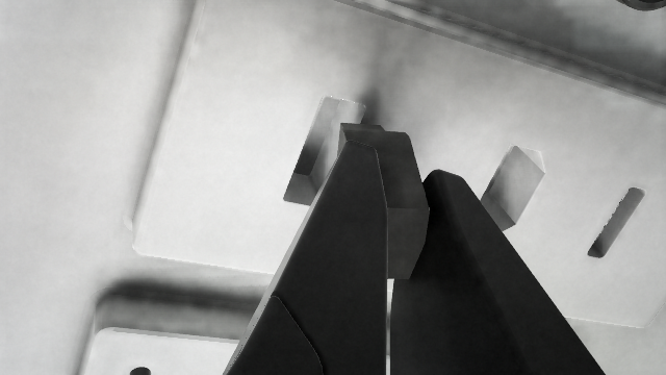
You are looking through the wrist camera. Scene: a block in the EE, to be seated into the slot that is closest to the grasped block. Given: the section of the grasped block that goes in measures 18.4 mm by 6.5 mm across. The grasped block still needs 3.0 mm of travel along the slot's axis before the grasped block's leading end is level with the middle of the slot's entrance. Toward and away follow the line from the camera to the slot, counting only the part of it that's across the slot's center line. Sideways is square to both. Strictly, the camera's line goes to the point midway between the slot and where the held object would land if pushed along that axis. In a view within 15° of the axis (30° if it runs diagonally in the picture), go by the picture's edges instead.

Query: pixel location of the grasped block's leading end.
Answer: (354, 179)
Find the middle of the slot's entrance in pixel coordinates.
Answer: (323, 154)
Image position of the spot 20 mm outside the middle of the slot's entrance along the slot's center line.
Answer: (358, 224)
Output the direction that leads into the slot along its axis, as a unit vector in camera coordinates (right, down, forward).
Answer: [-0.25, -0.52, 0.82]
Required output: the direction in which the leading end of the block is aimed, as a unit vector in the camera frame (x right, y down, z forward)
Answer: [-0.14, -0.33, 0.93]
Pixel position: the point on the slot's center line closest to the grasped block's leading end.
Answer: (328, 163)
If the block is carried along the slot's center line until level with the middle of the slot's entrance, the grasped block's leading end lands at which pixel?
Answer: (349, 170)
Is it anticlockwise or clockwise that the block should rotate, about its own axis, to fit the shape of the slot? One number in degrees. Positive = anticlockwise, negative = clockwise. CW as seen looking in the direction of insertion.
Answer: -13
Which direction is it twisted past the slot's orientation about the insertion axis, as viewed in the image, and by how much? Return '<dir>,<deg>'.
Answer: counterclockwise,13
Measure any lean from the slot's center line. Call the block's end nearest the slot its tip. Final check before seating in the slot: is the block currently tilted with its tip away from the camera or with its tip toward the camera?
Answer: It is tilted with its tip 14° away from the camera.
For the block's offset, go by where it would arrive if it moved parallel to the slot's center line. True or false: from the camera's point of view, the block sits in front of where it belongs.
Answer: False
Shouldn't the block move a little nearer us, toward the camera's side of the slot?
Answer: Yes
